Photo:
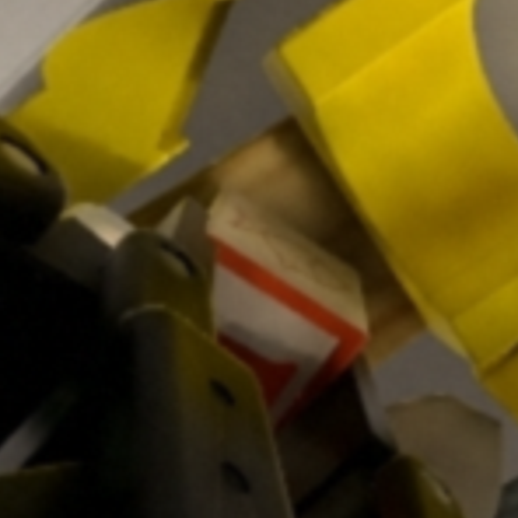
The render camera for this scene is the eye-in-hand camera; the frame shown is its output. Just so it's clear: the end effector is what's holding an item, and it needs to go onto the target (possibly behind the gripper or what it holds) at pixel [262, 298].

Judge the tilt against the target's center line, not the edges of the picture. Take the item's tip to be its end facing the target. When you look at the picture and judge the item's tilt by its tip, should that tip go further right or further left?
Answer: The tip should go further right.

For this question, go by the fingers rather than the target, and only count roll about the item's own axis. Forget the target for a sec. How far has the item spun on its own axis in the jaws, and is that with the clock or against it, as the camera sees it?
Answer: 10 degrees against the clock

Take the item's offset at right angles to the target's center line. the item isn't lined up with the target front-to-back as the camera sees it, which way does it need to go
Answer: back, away from the camera

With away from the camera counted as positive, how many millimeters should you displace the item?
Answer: 1.9 mm

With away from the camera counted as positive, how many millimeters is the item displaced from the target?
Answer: -1.9 mm

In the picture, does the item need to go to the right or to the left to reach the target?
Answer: It needs to go to the right.
